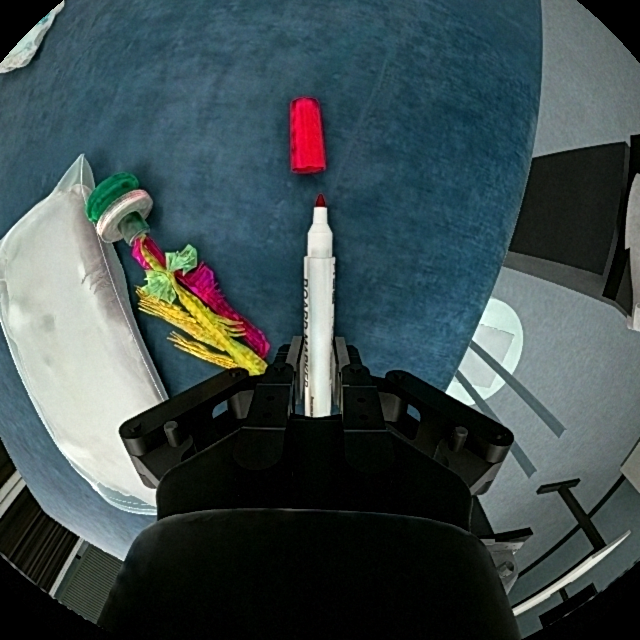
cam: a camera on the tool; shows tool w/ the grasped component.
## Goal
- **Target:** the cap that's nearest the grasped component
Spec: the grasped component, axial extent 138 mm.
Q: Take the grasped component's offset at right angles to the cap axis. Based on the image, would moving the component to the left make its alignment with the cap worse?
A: No
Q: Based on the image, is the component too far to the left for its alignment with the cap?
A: No
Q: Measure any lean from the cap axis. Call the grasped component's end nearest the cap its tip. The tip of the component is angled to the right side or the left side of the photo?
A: It is angled to the right side.
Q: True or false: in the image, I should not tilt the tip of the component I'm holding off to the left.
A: False
